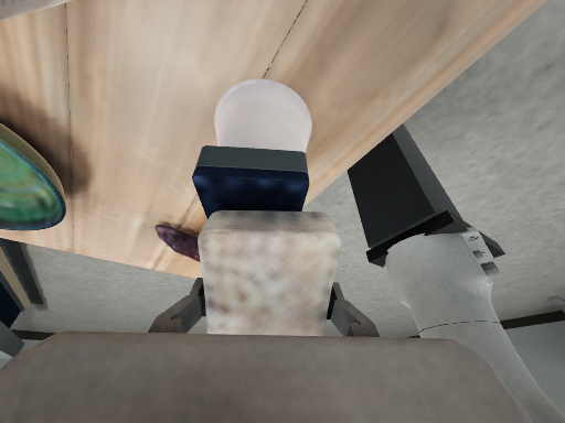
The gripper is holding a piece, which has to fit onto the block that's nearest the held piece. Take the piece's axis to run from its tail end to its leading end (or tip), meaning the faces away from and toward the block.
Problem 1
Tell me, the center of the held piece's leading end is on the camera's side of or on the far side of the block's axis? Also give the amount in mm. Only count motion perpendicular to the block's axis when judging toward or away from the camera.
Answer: Far side, 9.8 mm

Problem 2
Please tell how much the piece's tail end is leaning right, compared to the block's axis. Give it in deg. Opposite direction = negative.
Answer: -1.0

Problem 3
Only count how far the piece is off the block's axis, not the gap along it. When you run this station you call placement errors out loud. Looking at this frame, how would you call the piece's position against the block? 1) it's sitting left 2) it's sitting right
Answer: 2

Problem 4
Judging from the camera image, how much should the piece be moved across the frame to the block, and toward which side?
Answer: 10.3 mm toward the left

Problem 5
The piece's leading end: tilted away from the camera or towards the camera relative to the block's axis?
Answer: Away

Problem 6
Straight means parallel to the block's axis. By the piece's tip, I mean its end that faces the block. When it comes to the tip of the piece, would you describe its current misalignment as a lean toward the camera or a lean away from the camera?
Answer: Away
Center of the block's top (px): (255, 241)
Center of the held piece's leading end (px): (267, 285)
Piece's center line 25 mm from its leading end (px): (266, 315)
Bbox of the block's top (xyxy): [190, 176, 311, 275]
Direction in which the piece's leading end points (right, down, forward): [-0.04, -0.43, 0.90]
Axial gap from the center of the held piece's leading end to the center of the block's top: 29.5 mm
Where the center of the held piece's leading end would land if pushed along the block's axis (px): (268, 248)
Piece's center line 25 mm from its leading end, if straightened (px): (266, 324)
